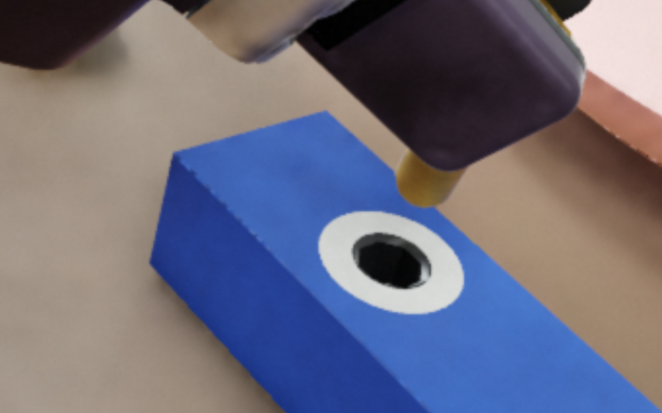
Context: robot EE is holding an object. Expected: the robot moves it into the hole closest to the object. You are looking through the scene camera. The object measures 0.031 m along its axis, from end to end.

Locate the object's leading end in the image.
(417, 190)
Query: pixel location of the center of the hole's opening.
(392, 260)
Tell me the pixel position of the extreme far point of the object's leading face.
(425, 171)
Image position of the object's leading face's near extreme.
(410, 209)
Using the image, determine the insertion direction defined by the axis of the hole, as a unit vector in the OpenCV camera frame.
[-0.26, 0.71, 0.65]
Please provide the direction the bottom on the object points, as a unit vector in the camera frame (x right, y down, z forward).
[-0.33, 0.54, 0.77]
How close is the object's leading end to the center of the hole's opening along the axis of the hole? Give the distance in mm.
12.4 mm
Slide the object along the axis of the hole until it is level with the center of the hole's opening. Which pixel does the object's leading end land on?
(391, 258)
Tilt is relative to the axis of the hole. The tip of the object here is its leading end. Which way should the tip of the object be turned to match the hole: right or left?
Right
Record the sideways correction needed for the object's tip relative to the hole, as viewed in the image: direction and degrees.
Right, 7.1°
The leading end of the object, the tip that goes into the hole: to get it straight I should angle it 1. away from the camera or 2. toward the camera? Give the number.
2
